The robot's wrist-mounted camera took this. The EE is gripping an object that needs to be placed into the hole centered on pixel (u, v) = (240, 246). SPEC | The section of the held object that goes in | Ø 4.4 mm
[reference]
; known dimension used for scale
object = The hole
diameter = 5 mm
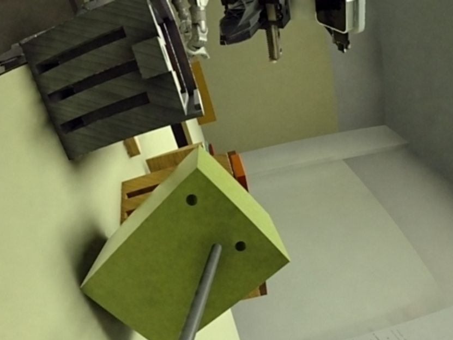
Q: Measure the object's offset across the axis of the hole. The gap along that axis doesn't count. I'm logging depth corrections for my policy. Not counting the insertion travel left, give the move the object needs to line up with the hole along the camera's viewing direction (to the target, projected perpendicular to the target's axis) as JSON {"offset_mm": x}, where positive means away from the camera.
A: {"offset_mm": 3.1}

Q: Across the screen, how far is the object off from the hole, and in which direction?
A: 10.2 mm to the left

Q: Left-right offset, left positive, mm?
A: 10.2 mm

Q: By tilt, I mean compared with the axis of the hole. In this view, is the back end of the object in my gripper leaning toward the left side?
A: Yes

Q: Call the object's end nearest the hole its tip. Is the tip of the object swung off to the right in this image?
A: Yes.

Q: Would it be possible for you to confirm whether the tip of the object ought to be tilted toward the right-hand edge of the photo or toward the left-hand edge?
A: It ought to be tilted toward the left-hand edge.

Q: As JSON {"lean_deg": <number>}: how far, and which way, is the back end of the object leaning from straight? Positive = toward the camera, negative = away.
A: {"lean_deg": 3}

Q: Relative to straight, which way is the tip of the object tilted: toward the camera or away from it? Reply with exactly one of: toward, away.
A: away
